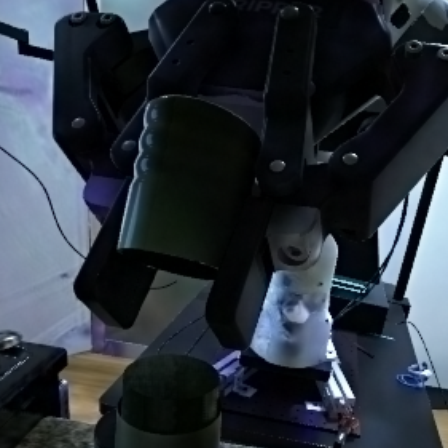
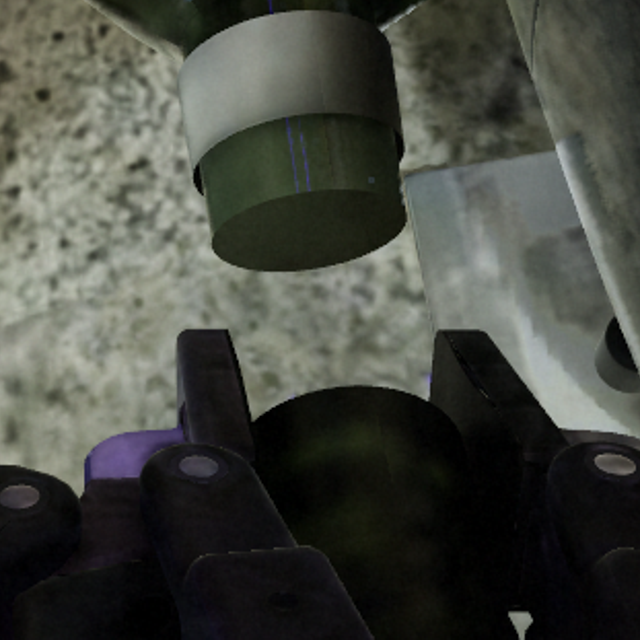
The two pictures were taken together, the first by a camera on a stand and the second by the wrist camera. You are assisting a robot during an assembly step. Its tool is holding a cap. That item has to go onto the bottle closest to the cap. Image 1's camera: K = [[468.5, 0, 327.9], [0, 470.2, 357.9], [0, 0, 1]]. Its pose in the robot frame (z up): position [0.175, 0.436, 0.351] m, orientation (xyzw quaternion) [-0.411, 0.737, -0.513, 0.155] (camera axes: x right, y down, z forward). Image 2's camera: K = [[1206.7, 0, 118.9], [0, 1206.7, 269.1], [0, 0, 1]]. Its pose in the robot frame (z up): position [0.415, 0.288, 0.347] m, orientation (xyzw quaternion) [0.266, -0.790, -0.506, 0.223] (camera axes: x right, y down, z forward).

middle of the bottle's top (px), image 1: (173, 375)
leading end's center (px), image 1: (178, 266)
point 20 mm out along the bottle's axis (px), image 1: (176, 312)
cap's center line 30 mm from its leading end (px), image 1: (200, 156)
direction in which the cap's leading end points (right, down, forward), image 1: [-0.19, 0.98, -0.03]
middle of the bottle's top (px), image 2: (308, 233)
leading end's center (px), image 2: (344, 468)
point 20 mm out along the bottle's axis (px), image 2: (330, 369)
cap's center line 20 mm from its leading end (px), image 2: (368, 600)
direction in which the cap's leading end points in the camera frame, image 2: [0.00, -0.65, 0.76]
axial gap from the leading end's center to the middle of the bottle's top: 33.2 mm
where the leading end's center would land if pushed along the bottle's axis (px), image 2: (307, 234)
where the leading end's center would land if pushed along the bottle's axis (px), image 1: (172, 375)
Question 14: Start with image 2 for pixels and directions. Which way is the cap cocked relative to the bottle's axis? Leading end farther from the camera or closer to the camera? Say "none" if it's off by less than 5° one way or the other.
farther
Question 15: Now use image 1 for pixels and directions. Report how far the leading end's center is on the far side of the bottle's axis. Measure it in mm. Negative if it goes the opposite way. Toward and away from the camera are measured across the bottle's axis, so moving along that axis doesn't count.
-0.2
